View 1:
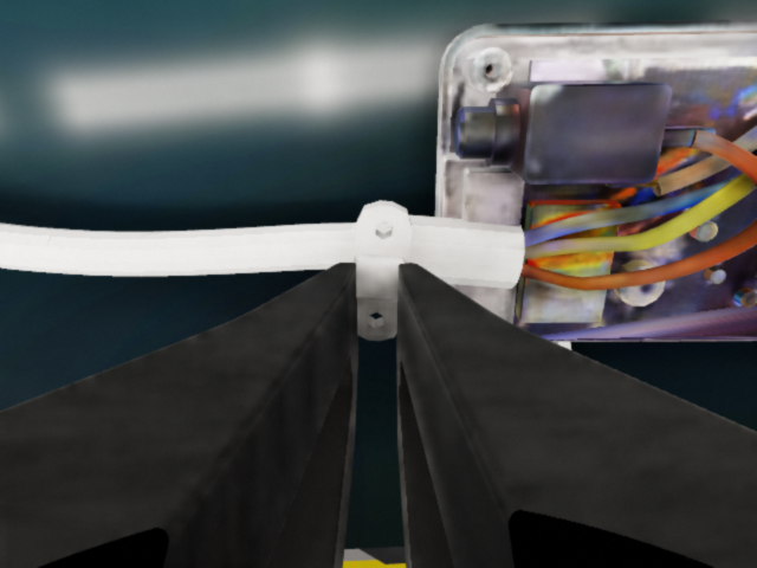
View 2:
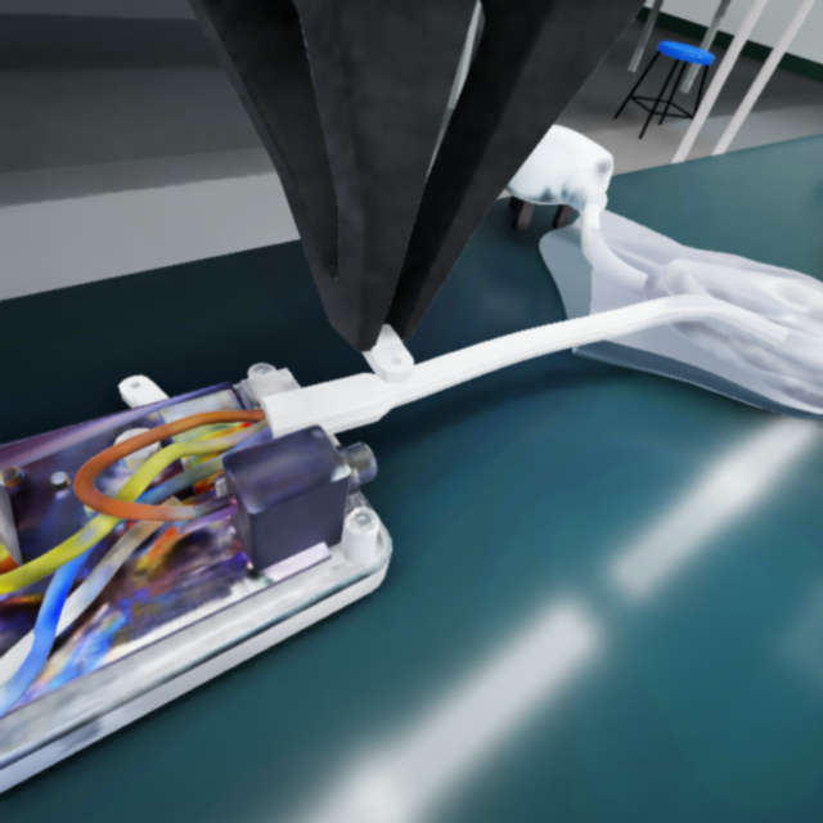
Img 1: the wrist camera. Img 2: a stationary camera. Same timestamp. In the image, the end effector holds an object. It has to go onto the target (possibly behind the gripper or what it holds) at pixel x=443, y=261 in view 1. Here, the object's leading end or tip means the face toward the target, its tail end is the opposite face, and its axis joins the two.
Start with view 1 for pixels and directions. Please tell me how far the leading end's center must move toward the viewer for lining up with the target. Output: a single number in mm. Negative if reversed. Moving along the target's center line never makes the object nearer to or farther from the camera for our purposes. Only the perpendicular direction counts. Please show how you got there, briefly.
View 1: leading end at (380, 269), target at (443, 261)
View 2: leading end at (379, 350), target at (326, 390)
Let g be the gap along the axis, d the offset away from view 1's camera, and s the offset to the right in view 1
s ≈ -10.2 mm
In view 1 it looks -1.5 mm out along the axis: 0.37 g + 0.92 d + 0.15 s = -1.5
In view 2 it looks 9.4 mm out along the axis: 0.72 g + 0.55 d - 0.42 s = 9.4
Solving: g = 10.2 mm, d = -4.1 mm
Answer: -4.1
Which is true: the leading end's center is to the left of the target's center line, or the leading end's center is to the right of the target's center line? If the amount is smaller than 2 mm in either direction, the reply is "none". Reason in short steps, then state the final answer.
Leading end at (380, 269), target at (443, 261)
Gap along the axis ≈ 10.2 mm
Pushed straight on, it lands at (381, 247)
Its miss has a component of 60.0 px to the left
Scale that way ≈ 5.89 px/mm
Offset = 60.0 / 5.89 = 10.2 mm
Answer: Left
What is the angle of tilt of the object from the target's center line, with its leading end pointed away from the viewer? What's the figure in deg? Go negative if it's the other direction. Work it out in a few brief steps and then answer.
If it were straight, the object would be seen about 22° from end-on
It's seen about 21° from end-on
Its tail end leans 22 - 21 = 1° toward the viewer, so its leading end points away from the viewer
Answer: 1
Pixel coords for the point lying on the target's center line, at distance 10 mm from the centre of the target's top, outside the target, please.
(450, 284)
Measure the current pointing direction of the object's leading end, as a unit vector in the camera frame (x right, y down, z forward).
[0.02, -0.38, 0.93]
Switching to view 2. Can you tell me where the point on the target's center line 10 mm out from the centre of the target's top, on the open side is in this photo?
(328, 356)
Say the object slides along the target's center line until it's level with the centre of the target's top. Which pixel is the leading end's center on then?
(373, 384)
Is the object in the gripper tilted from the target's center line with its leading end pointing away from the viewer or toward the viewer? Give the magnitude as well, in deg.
Away, 1°
